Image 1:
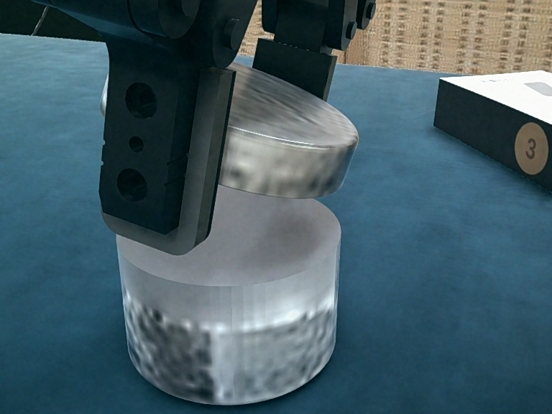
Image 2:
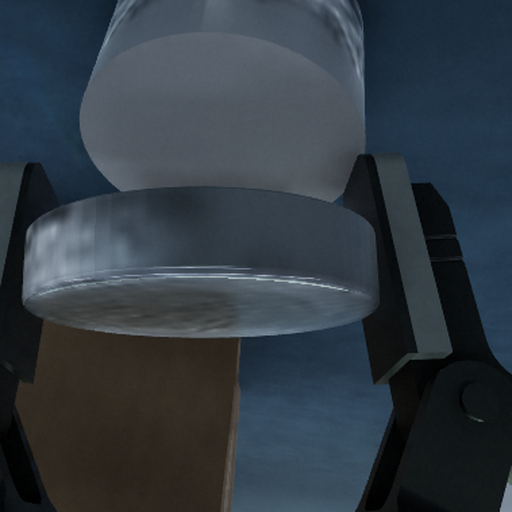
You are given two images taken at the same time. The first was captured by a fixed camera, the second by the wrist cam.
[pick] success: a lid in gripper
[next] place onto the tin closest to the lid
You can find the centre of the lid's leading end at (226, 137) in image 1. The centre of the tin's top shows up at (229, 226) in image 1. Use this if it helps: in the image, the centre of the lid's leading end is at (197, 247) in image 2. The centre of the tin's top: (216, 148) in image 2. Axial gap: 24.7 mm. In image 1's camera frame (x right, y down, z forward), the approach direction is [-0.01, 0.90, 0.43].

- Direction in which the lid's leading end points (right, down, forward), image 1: [-0.33, 0.86, 0.38]
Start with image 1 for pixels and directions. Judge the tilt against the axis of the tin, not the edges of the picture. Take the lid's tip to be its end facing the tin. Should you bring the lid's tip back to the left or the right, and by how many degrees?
The right, 19°
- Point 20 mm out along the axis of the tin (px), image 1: (227, 154)
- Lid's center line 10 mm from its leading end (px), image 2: (197, 301)
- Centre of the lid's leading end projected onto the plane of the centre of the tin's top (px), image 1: (228, 227)
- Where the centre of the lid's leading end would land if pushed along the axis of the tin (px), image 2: (214, 147)
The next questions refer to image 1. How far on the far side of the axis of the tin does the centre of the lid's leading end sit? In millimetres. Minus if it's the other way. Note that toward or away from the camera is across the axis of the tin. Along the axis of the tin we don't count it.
-0.3
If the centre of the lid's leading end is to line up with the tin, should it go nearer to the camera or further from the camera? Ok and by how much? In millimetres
Further, 0.3 mm
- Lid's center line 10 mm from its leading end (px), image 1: (238, 99)
